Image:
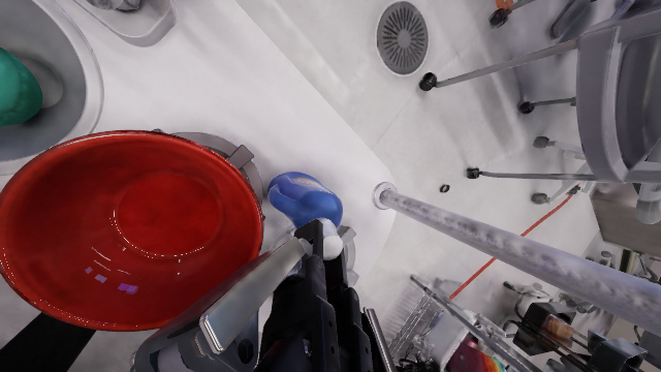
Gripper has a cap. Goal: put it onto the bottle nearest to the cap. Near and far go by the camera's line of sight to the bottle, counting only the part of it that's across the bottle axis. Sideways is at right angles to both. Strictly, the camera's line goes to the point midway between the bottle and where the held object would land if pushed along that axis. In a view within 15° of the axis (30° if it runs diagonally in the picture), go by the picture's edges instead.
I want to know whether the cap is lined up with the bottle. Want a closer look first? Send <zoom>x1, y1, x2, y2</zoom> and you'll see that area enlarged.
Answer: <zoom>240, 180, 350, 290</zoom>
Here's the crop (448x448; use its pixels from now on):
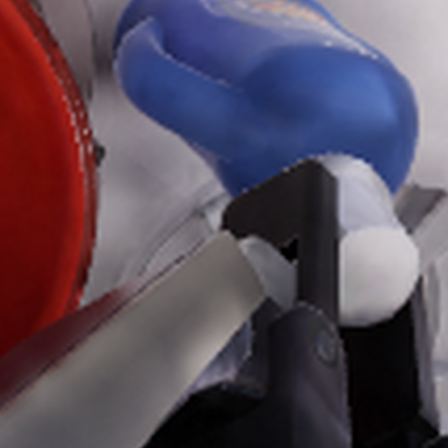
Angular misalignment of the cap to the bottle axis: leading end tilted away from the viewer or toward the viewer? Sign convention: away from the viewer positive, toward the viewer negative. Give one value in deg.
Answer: -1
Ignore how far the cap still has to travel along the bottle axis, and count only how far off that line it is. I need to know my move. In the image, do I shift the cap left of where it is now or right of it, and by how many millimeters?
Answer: Right of it, 10 mm
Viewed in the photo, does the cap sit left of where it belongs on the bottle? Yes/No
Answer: Yes
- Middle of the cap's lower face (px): [323, 215]
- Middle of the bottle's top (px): [344, 162]
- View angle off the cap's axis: 34 degrees
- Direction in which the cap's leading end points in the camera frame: [-0.38, -0.25, 0.89]
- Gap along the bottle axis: 14 mm
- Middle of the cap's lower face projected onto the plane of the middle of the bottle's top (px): [300, 186]
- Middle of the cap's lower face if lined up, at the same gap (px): [370, 189]
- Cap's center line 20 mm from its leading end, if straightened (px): [362, 263]
